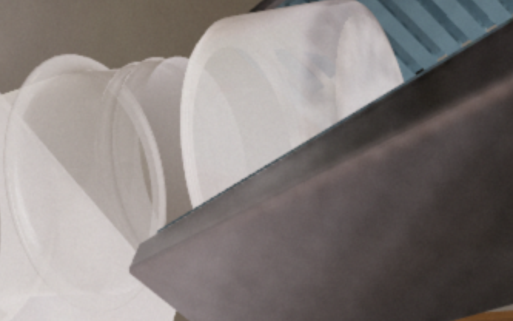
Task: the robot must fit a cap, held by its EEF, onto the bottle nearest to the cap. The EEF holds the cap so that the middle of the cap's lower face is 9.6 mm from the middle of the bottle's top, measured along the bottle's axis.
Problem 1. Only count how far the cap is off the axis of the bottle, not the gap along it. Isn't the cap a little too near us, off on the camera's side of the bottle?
No
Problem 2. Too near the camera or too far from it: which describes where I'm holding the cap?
Too far from it.
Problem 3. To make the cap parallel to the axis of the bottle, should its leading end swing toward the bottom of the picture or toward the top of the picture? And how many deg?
down, 1°
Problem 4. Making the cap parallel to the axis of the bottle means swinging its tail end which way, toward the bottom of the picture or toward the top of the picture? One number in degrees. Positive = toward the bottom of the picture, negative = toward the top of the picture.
-1
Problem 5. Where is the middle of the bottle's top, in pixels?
(181, 164)
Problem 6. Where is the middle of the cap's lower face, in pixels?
(249, 158)
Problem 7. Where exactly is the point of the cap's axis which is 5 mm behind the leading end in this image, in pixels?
(280, 153)
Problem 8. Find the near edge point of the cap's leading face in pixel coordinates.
(180, 172)
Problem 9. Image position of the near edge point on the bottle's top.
(120, 175)
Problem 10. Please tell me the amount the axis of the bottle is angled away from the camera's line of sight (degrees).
60°
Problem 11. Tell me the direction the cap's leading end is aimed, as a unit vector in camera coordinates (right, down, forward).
[-0.84, 0.15, 0.52]
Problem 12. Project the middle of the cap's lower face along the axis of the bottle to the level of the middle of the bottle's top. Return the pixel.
(194, 168)
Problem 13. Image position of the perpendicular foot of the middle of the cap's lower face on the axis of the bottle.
(237, 153)
